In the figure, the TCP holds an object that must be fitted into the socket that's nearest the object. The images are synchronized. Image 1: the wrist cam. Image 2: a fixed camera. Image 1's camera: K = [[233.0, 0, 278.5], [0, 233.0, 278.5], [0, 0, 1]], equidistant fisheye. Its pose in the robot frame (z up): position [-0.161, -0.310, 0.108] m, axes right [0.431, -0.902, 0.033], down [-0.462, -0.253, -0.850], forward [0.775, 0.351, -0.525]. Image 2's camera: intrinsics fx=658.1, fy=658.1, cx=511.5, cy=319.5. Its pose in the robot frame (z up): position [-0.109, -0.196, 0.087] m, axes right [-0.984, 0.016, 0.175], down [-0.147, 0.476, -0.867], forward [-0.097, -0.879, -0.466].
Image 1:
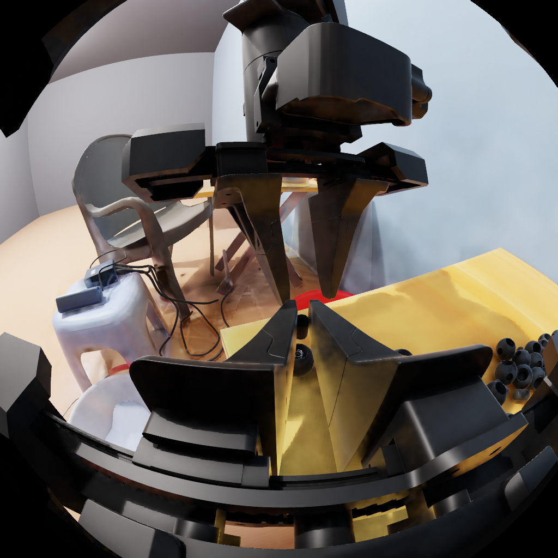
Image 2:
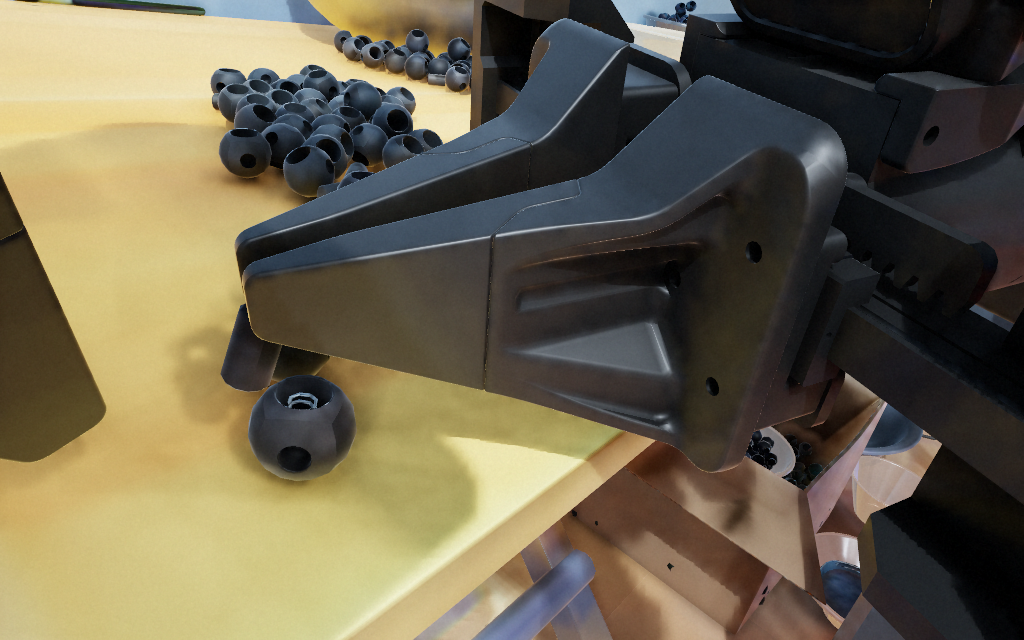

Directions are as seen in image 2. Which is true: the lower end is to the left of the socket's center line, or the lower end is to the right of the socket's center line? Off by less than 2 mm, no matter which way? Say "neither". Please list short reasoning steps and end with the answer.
Lower end at (245, 378), socket at (304, 392)
Gap along the axis ≈ 3.3 mm
Pushed straight in, it lands at (245, 395)
Its miss has a component of 59.1 px left
Scale that way ≈ 6.41 px/mm
Offset = 59.1 / 6.41 = 9.2 mm
Final answer: Left
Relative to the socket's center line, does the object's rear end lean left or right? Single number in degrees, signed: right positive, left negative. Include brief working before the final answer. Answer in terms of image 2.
Lower end at (245, 378)
10 mm back along its center line: (261, 326)
If it were straight, that would be at (244, 324)
The difference has a component of 16.7 px right
At about 6.96 px/mm, that's 16.7 / 6.96 = 2.4 mm
Its rear end leans asin(2.4 / 10) = 14° that way, so its lower end points left
Final answer: 14
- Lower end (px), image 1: (300, 333)
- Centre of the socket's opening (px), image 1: (298, 351)
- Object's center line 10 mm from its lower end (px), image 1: (301, 323)
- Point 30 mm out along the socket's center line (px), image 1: (305, 304)
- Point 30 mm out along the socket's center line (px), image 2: (310, 225)
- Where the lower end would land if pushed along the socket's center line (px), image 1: (299, 338)
